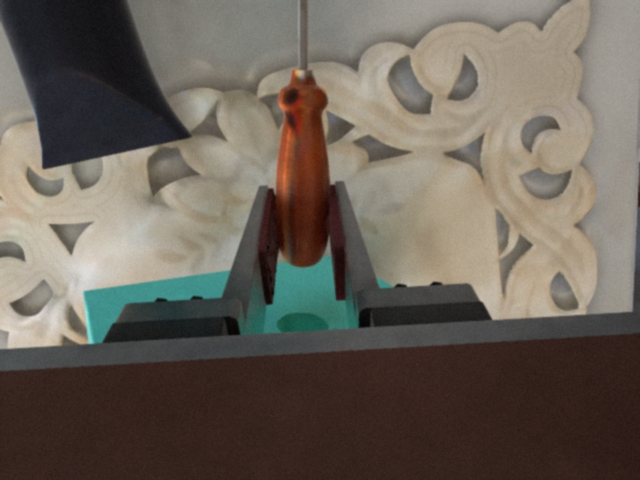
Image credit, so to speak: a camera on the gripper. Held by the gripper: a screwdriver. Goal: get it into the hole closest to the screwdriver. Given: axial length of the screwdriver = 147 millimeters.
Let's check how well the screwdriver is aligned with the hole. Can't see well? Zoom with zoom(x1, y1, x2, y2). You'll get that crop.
zoom(50, 0, 410, 360)
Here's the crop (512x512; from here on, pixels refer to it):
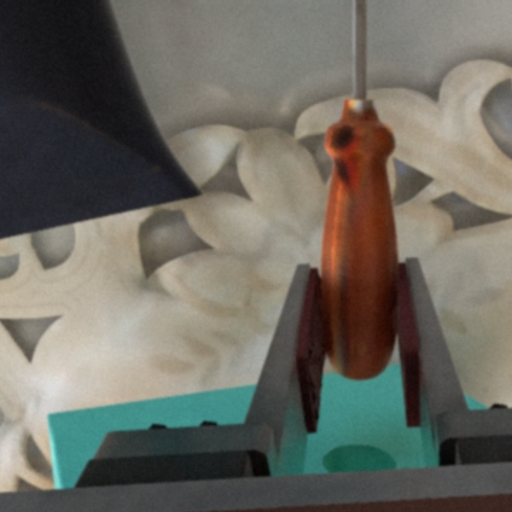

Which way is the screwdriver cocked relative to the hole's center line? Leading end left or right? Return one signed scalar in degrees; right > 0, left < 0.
4

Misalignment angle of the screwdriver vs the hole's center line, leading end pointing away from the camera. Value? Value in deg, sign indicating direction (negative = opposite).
5

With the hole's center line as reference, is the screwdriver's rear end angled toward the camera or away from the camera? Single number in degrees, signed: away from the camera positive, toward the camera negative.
-5

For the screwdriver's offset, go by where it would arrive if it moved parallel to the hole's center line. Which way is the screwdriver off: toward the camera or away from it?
Toward the camera, 2.5 mm.
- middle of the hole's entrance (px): (359, 462)
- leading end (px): (359, 374)
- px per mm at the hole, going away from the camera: 1.8
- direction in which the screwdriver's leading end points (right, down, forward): [-0.02, 0.92, 0.40]
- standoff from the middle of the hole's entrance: 0.0289 m
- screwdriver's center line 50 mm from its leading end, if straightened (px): (375, 187)
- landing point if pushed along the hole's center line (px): (352, 466)
